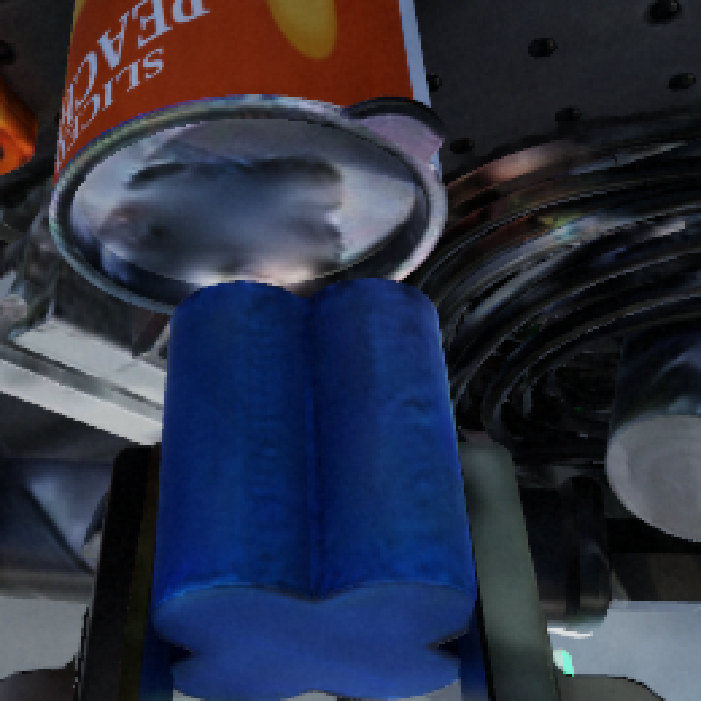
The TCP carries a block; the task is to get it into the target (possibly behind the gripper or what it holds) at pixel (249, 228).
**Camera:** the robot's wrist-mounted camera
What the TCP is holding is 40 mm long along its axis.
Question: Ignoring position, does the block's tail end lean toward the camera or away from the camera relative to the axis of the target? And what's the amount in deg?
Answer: 8.1° toward

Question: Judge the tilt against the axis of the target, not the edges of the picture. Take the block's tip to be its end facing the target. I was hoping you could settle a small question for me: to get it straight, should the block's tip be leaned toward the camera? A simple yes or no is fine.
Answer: Yes

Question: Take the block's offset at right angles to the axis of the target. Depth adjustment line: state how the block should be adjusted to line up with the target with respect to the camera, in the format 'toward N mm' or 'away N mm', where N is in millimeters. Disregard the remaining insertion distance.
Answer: away 5.3 mm

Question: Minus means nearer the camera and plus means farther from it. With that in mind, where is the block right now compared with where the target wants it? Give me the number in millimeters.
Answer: -5.3 mm

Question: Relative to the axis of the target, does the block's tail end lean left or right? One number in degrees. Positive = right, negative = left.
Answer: -0.3

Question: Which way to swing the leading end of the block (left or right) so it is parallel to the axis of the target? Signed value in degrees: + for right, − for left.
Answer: -0.3
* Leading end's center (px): (303, 357)
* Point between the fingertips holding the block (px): (311, 482)
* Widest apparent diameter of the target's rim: 354 px
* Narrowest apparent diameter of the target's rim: 195 px
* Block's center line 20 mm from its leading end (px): (308, 488)
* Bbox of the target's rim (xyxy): [72, 117, 426, 312]
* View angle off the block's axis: 56.0°
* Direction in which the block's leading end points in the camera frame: [-0.02, -0.69, 0.72]
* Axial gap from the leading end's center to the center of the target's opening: 25.7 mm
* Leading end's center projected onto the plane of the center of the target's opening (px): (297, 209)
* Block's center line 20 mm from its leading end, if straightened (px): (309, 497)
